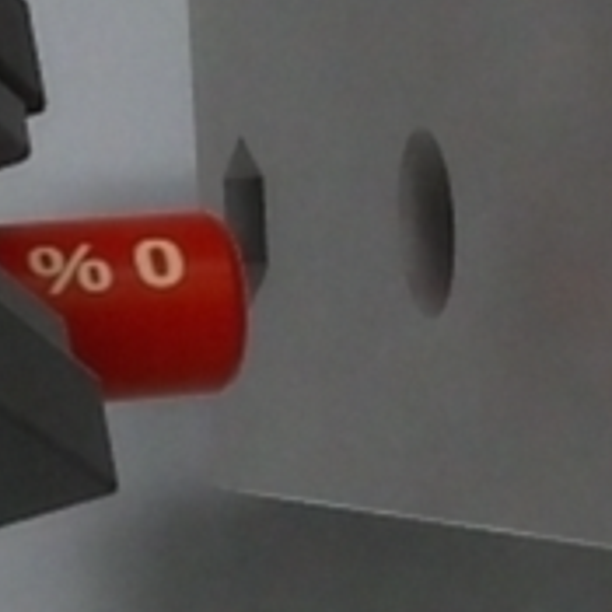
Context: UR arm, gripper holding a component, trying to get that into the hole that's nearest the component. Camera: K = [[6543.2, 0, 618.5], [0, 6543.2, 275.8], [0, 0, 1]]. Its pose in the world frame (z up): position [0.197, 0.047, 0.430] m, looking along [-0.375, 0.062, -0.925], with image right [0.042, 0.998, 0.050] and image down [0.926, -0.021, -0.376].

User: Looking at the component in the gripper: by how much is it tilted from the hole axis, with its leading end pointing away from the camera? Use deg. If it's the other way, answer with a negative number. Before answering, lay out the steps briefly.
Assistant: If it were straight, the component would be seen about 75° from end-on
It's seen about 73° from end-on
Its tail end leans 75 - 73 = 2° towards the camera, so its leading end points away from the camera
Final answer: 2
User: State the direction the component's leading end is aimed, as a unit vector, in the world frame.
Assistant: [-0.15, 0.96, -0.24]
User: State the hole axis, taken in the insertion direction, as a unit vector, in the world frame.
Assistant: [-0.13, 0.96, -0.23]
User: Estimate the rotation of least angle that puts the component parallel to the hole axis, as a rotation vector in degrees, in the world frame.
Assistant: [1, 0, -1]
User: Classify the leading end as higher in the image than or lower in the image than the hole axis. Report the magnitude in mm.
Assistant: Lower, 3.6 mm
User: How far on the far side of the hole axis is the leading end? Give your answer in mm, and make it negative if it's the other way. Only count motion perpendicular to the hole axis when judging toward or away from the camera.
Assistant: -2.1
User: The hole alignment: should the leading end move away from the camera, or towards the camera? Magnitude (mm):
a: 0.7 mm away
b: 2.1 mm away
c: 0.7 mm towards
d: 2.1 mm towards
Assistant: b
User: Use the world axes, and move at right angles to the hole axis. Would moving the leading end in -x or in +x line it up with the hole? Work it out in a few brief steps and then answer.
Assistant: Move down in the image ≈ -3.6 mm, along [0.93, 0.04, -0.38]
Move away from the camera ≈ 2.1 mm, along [-0.35, -0.26, -0.90]
x: -3.6 × 0.93 + 2.1 × -0.35 = -4.1 mm
Final answer: -x
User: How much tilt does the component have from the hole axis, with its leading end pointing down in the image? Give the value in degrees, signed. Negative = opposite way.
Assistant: -1
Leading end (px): (228, 301)
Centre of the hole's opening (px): (426, 223)
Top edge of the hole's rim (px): (420, 126)
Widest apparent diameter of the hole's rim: 194 px
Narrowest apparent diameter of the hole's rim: 57 px
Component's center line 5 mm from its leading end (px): (141, 307)
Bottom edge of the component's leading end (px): (235, 394)
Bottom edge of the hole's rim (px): (431, 320)
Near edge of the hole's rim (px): (454, 221)
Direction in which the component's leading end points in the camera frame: [0.94, -0.07, 0.34]
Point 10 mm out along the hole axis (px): (254, 233)
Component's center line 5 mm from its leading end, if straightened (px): (140, 306)
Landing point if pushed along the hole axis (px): (441, 287)
